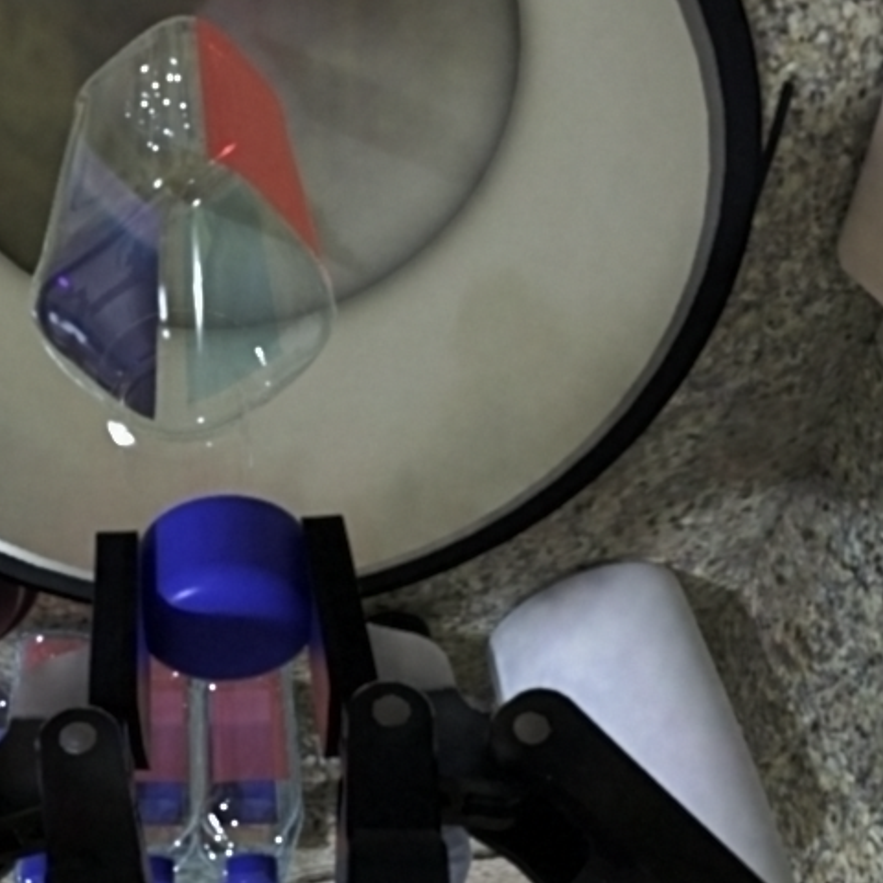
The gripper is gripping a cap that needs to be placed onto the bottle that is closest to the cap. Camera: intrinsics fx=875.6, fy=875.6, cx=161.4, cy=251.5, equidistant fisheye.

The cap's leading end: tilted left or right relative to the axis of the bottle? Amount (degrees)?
0°
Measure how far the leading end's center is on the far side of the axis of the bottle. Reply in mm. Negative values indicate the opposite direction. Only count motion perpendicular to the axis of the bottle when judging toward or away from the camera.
7
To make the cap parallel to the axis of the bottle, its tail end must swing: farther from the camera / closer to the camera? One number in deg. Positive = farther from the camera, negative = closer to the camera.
6
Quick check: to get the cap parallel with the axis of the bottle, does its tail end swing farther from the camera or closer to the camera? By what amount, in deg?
Farther, 6°
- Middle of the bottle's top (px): (186, 463)
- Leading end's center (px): (224, 555)
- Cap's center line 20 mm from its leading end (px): (228, 640)
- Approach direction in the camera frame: [0.01, -0.54, 0.84]
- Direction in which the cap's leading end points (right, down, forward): [0.02, -0.46, 0.89]
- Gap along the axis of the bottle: 17 mm
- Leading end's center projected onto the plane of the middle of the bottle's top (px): (220, 488)
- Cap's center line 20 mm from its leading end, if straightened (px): (228, 647)
